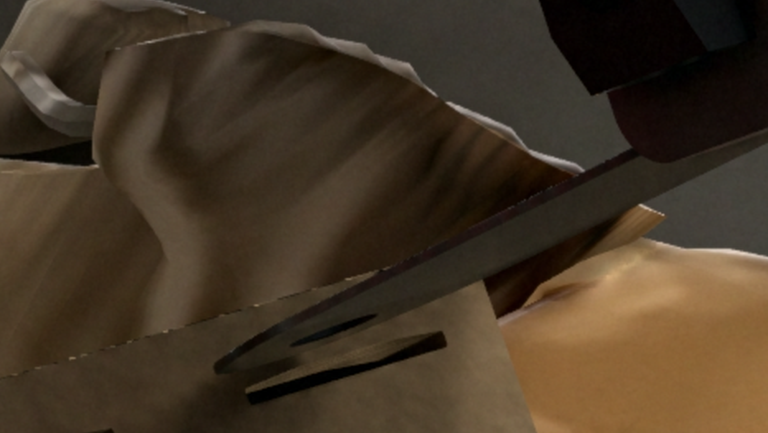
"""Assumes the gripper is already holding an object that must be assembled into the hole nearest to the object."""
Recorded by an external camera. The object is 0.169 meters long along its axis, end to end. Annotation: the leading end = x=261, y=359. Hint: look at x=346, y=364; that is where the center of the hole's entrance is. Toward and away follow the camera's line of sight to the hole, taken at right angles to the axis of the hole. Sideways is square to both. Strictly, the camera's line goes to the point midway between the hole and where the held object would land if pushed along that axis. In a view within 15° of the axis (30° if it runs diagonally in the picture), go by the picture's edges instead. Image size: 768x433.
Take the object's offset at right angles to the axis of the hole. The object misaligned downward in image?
No
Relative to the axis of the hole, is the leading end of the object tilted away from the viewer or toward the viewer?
toward
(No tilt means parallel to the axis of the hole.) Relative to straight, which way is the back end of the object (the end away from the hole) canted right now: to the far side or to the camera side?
Far side
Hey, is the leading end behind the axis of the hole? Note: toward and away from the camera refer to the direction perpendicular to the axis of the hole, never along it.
no
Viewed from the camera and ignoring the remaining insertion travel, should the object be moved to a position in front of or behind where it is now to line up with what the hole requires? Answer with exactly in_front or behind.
behind
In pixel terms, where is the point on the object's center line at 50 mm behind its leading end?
x=601, y=194
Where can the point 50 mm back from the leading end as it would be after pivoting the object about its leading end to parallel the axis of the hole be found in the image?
x=578, y=205
